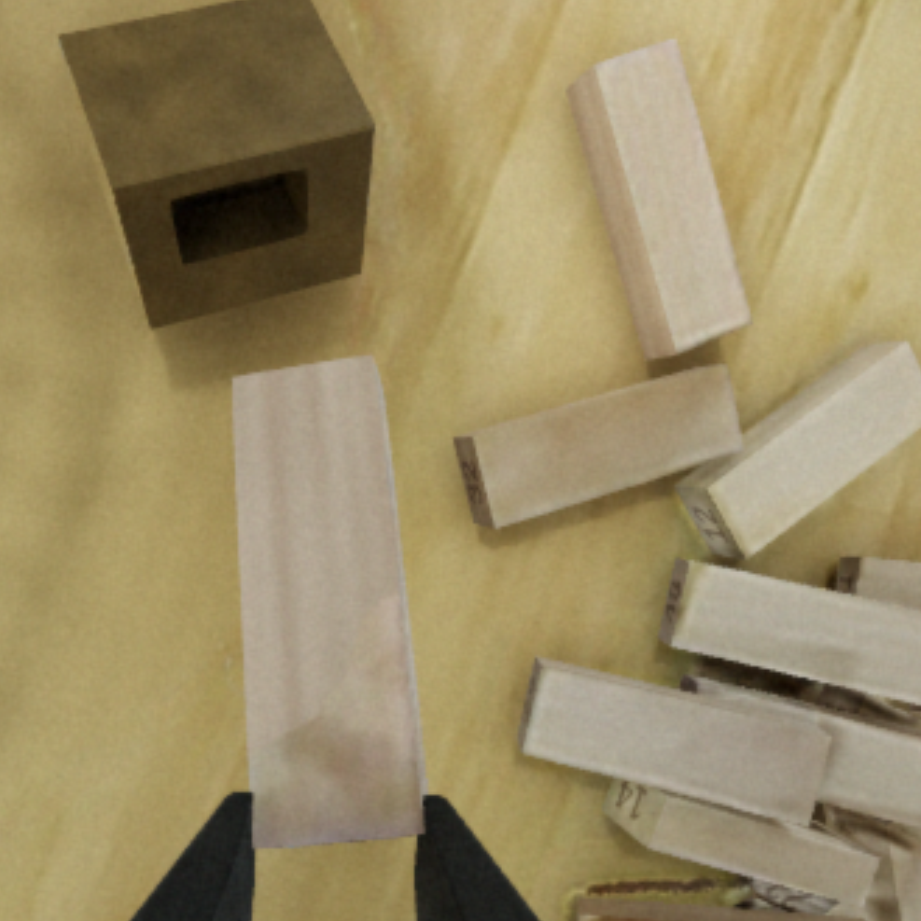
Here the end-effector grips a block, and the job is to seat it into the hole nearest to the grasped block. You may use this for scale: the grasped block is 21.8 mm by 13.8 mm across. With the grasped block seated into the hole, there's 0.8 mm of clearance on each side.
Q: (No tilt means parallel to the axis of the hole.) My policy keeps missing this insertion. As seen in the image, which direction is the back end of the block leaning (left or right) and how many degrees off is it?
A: Left, 16.1 degrees

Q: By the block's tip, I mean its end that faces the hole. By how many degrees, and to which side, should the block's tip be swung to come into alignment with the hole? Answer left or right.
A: 16.1 degrees, left

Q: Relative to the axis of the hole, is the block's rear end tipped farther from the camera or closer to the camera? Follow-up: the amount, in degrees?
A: 0.6° farther

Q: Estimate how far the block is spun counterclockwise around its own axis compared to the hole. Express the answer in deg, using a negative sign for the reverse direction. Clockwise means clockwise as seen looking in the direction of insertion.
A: 13.4

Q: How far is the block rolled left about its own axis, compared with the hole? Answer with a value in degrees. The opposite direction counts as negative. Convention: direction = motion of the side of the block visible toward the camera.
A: 13.4

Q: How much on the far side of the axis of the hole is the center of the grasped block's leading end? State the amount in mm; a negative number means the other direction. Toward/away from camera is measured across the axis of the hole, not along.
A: -0.5

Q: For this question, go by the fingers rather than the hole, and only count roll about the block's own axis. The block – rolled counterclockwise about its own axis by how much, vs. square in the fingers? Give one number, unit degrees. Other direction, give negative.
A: 11.2

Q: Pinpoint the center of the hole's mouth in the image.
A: [242, 218]

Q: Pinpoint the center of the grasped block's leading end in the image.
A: [310, 385]

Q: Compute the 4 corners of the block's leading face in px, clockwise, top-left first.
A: [230, 375], [373, 352], [385, 394], [255, 415]

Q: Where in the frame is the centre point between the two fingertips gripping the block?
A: [336, 830]

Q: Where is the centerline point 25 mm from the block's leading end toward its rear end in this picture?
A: [323, 538]

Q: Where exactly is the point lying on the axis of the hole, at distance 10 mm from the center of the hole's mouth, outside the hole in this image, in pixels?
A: [261, 262]

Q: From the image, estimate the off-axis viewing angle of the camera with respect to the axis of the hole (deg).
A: 47.8

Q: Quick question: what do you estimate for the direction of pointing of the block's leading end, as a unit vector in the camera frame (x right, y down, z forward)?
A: [-0.09, -0.94, 0.32]

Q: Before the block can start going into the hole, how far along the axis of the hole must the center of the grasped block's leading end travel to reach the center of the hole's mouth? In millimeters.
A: 35.4 mm

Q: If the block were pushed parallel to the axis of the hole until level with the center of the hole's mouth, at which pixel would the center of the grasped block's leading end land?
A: [240, 216]

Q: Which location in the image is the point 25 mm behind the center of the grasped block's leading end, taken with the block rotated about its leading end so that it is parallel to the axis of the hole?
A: [369, 525]

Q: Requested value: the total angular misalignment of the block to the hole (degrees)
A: 16.1
